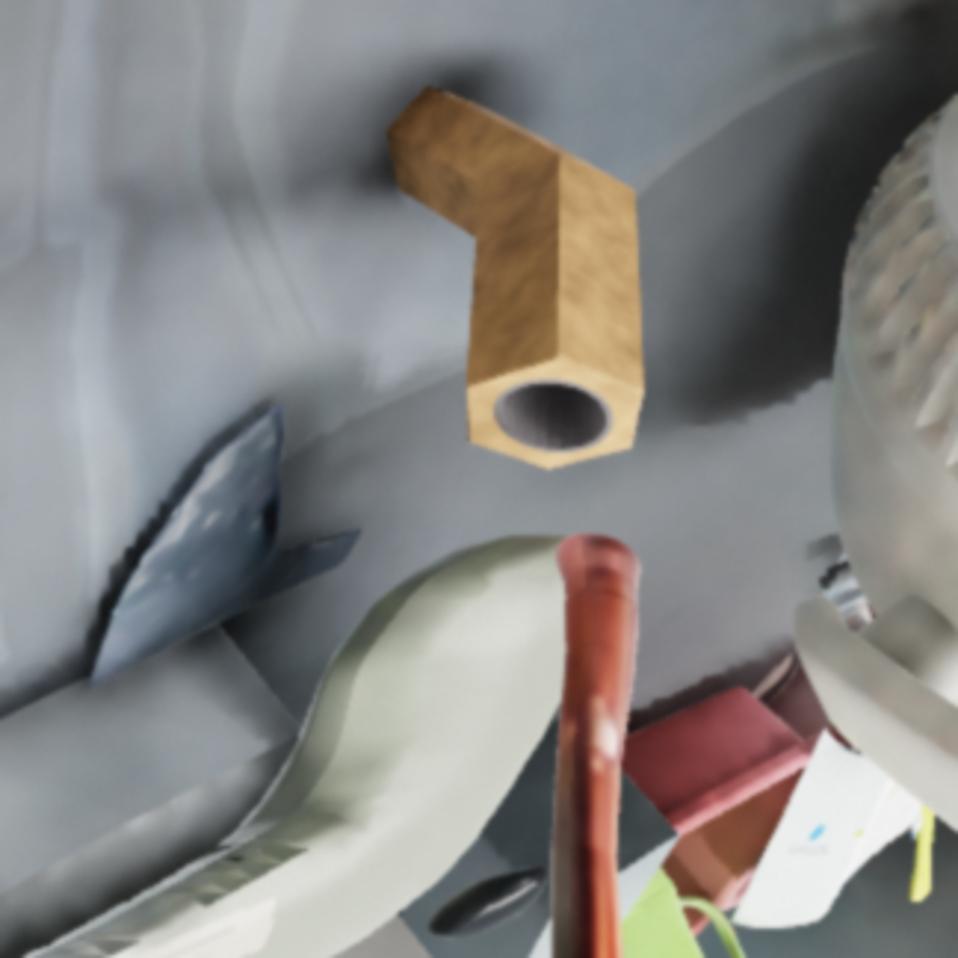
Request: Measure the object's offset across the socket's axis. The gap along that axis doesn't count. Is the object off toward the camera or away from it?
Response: away
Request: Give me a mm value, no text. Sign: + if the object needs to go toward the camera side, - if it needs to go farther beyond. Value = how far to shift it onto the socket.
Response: 1.8
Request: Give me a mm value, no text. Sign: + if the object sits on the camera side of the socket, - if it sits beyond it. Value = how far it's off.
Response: -1.8
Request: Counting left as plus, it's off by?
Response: -5.5 mm
